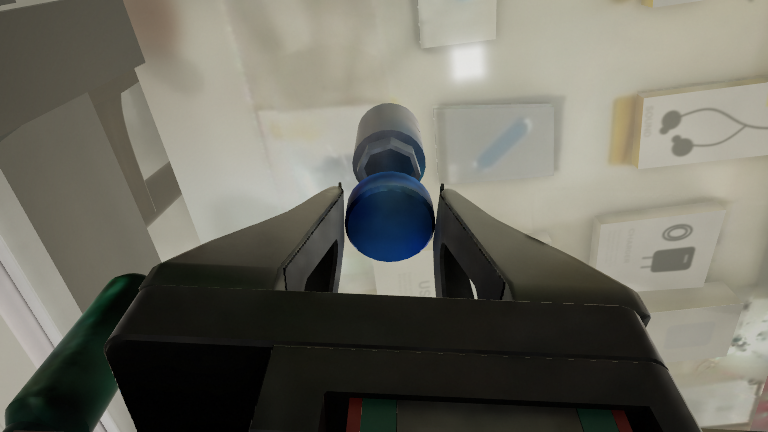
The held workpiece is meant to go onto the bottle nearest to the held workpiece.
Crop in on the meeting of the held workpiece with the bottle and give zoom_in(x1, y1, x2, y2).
zoom_in(300, 100, 470, 270)
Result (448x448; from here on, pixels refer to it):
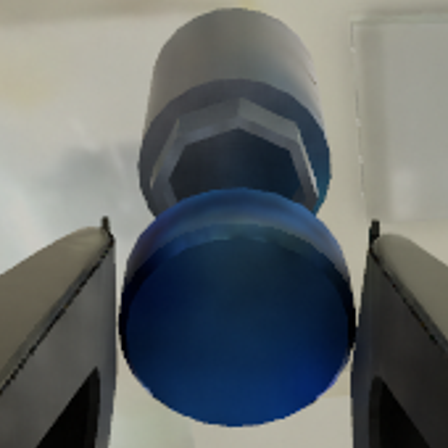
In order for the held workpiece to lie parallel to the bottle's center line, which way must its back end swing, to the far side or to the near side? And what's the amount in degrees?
near side, 1°
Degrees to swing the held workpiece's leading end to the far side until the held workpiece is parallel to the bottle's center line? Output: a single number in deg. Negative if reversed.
1
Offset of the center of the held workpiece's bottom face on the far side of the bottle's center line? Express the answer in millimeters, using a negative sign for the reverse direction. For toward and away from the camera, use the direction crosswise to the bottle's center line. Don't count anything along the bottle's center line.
4
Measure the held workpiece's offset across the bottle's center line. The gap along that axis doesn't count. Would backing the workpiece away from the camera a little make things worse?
Yes
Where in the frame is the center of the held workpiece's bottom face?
(236, 291)
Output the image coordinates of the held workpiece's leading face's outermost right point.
(350, 290)
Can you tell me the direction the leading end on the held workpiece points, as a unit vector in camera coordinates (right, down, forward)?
[0.00, -0.51, 0.86]
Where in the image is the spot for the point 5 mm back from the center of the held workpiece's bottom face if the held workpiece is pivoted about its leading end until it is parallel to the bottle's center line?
(236, 312)
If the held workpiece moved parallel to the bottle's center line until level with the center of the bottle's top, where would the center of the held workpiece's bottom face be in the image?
(236, 224)
